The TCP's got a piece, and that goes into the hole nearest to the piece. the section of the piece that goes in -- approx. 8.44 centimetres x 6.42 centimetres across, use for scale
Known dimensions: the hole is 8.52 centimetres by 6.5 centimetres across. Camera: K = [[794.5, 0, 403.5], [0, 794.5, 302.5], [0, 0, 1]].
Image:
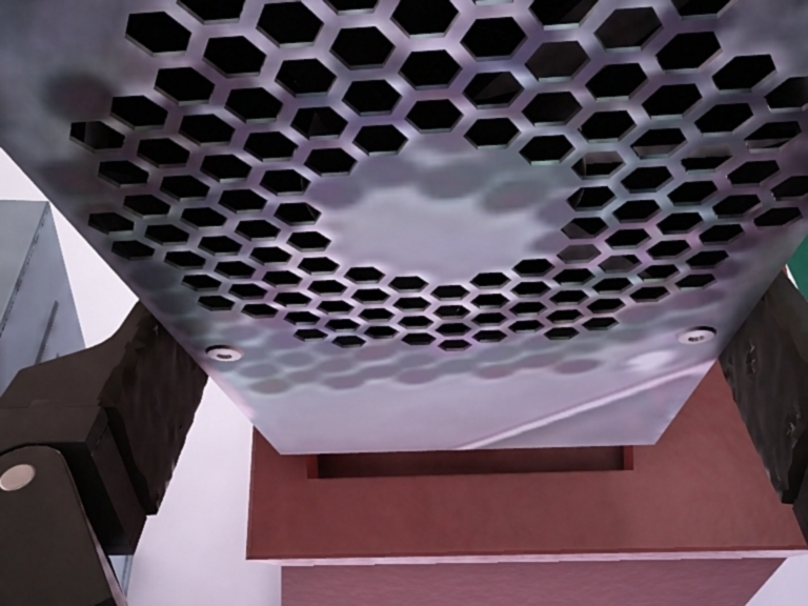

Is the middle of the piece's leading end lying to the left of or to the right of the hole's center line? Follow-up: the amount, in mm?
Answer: right, 0.1 mm
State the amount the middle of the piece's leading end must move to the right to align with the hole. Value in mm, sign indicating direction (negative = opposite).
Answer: -0.1
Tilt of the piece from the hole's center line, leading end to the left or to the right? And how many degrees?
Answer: left, 0.9 degrees
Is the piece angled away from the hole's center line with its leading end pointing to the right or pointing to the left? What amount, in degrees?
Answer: left, 0.9 degrees
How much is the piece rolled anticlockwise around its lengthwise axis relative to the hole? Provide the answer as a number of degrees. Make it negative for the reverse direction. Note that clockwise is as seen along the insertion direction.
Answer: 0.0
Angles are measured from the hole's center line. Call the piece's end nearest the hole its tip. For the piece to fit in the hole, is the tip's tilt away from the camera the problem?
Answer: No
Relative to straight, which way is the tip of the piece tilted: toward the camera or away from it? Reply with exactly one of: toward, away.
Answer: toward
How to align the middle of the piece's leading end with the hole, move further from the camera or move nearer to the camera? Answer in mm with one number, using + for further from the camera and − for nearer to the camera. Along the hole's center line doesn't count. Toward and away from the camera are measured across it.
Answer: -0.2
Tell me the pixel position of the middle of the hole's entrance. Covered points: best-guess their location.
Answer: (462, 353)
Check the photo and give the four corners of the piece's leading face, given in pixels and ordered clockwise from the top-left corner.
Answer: (296, 214), (619, 197), (654, 444), (280, 454)
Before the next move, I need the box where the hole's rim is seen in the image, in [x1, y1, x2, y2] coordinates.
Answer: [304, 236, 636, 479]
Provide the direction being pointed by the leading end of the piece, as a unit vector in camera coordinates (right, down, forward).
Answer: [0.09, 0.42, 0.90]
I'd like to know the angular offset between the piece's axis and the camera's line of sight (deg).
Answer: 24.0 degrees
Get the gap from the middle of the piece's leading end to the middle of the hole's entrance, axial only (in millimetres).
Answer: 27.4 mm
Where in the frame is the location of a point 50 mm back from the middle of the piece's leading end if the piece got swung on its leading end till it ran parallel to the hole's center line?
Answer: (449, 228)
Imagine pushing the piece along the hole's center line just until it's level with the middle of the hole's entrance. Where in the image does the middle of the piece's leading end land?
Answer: (462, 352)
